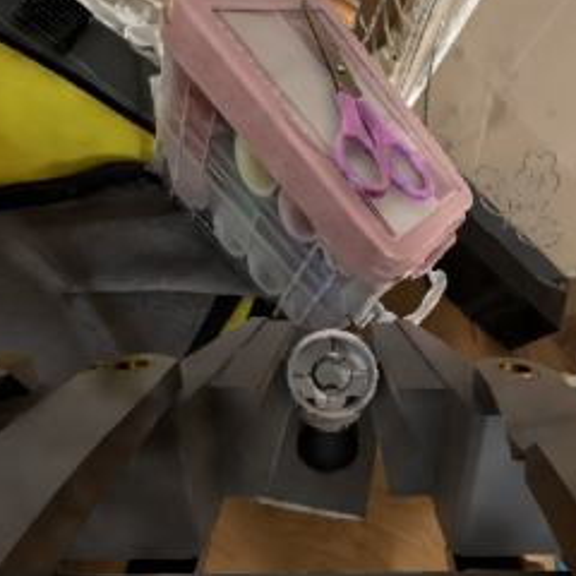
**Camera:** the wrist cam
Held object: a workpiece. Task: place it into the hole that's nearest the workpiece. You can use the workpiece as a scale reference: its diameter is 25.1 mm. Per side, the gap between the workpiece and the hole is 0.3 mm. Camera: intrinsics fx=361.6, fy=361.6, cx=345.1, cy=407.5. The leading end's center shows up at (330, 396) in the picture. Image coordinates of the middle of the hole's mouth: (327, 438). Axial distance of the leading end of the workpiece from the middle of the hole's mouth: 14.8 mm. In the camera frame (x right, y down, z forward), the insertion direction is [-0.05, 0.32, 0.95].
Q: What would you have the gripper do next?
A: Tilt the workpiece's rear end 10° farther from the camera, pivoting on its leading end. Shift the workpiece 0.9 mm left and 11.8 mm closer to the camera. Then guide it straight in.

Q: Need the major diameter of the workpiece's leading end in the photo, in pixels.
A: 71

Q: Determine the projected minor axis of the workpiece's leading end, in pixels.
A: 69

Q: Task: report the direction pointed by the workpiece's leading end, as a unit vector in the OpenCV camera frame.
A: [-0.05, 0.15, 0.99]

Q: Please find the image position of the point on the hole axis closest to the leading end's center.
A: (327, 428)

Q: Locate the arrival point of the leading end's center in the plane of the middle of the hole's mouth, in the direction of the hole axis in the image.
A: (330, 409)

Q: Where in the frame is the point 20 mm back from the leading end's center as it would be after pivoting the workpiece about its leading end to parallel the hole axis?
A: (331, 373)
